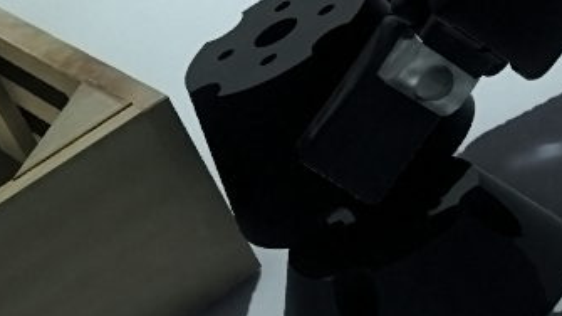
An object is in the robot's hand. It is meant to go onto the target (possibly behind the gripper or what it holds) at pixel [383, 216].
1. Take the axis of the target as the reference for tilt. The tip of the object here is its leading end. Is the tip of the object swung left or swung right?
It's swung right.
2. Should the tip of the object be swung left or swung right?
It should be swung left.
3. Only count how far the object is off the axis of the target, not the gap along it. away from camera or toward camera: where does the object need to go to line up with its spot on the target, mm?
toward camera, 25.8 mm
